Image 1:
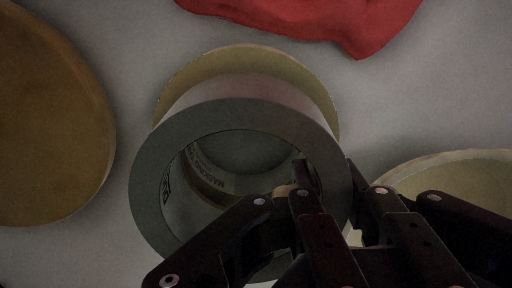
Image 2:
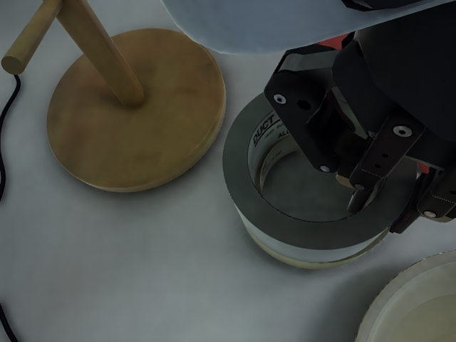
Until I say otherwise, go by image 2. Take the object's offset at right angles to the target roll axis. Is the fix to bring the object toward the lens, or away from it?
Away from the lens, 6.4 mm.
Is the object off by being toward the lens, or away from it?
Toward the lens, 6.4 mm.
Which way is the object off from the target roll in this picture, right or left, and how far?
Left, 2.0 mm
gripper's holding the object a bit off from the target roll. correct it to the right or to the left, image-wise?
to the right
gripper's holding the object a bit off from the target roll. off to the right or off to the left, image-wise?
to the left
